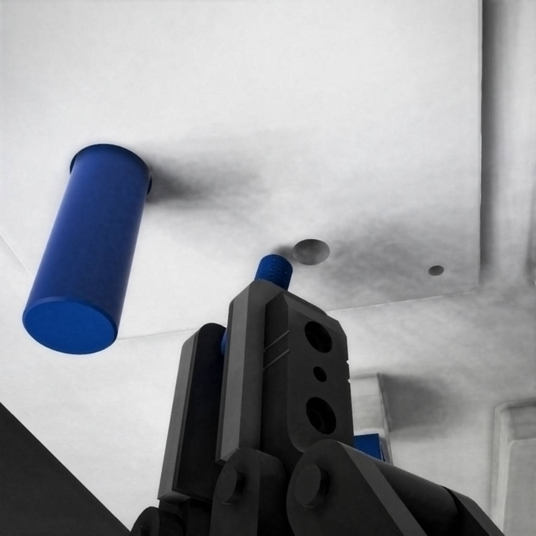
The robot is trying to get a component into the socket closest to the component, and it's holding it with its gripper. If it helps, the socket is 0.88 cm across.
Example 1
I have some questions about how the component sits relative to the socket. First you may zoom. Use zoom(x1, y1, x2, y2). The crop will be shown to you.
zoom(200, 180, 370, 350)
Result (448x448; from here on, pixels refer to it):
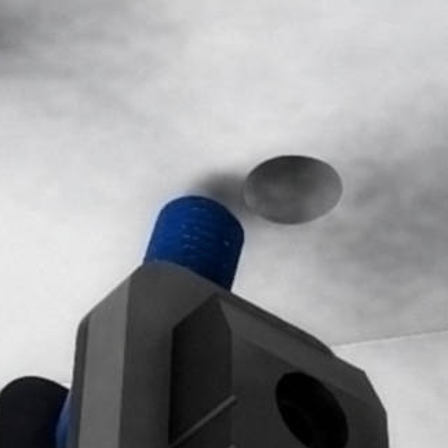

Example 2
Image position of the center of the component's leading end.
[200, 229]

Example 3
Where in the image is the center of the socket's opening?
[292, 191]

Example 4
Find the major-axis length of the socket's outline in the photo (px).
98 px

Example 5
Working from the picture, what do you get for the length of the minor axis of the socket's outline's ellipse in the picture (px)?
68 px

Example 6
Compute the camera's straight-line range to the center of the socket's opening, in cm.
15.6 cm

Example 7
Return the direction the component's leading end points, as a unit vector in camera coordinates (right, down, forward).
[0.19, -0.62, 0.76]

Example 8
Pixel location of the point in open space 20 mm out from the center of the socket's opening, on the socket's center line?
[301, 362]

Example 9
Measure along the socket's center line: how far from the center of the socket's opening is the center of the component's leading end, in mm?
4.7 mm

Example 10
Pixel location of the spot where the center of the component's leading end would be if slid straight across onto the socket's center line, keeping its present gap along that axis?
[294, 229]

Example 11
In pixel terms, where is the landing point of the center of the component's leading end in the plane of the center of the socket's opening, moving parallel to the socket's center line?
[200, 191]

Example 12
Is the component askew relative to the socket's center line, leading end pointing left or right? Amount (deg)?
right, 10.2°

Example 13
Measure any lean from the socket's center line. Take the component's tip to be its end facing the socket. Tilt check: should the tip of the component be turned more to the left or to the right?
left

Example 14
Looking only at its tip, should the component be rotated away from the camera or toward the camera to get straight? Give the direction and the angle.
Toward the camera, 8.0°

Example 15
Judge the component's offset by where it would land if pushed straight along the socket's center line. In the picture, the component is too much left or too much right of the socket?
Too much left

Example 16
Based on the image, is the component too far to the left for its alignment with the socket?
Yes

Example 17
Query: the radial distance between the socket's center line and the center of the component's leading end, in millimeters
8.4 mm
